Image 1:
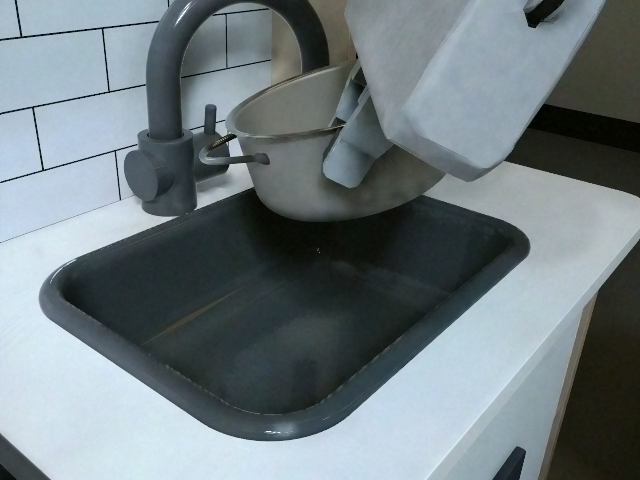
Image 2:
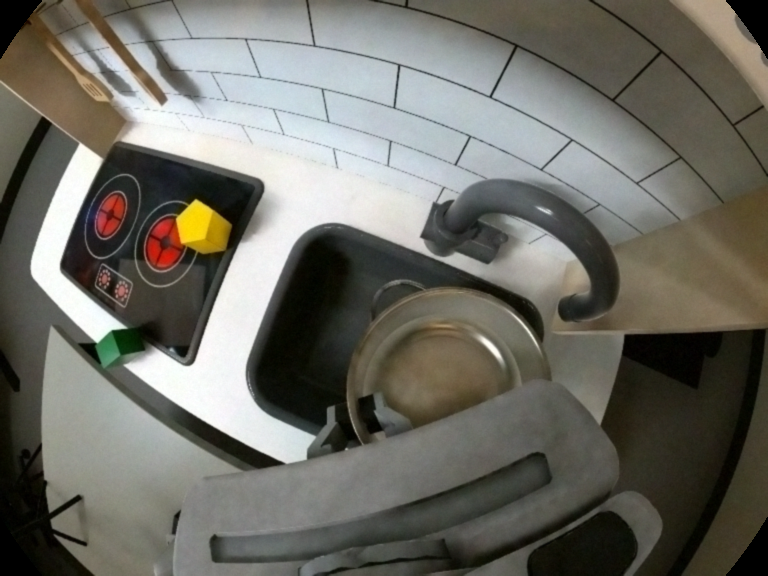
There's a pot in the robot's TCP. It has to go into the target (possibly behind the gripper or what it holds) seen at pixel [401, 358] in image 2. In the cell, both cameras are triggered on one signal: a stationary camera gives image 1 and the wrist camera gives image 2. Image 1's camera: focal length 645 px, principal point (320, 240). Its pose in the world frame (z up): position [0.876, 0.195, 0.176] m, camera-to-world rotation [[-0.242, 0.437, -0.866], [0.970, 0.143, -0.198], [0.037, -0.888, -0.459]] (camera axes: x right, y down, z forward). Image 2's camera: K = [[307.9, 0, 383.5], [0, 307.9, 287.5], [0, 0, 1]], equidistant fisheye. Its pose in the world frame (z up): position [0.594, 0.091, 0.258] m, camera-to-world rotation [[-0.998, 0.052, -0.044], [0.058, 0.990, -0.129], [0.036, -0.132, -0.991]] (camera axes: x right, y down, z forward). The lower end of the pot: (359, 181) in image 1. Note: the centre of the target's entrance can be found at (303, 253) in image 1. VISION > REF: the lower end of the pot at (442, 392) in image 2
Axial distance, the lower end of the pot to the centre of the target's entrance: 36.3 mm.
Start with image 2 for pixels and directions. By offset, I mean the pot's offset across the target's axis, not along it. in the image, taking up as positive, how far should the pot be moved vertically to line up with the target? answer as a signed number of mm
+22.7 mm

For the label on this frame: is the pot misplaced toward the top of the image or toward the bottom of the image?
Bottom

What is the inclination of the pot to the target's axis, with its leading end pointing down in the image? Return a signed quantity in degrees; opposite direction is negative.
15.7

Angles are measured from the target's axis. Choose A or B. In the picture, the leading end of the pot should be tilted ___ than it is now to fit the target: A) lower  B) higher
B

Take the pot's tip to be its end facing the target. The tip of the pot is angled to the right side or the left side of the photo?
It is angled to the right side.

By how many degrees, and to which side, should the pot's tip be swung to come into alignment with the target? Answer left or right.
5.1 degrees, left

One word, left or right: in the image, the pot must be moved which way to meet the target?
left

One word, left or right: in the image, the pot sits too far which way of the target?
right
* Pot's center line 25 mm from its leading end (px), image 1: (349, 139)
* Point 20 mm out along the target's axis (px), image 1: (304, 220)
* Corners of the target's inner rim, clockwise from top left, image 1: (30, 278), (315, 163), (528, 232), (278, 439)
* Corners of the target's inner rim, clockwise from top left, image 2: (314, 219), (545, 312), (481, 479), (244, 394)
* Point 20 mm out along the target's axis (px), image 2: (403, 360)
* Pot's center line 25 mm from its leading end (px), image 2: (447, 390)
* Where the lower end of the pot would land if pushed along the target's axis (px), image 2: (433, 384)
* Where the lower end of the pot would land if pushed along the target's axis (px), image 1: (355, 239)

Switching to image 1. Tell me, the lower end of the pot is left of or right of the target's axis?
Right

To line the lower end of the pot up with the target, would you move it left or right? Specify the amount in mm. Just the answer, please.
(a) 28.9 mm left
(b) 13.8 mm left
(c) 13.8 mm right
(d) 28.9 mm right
a
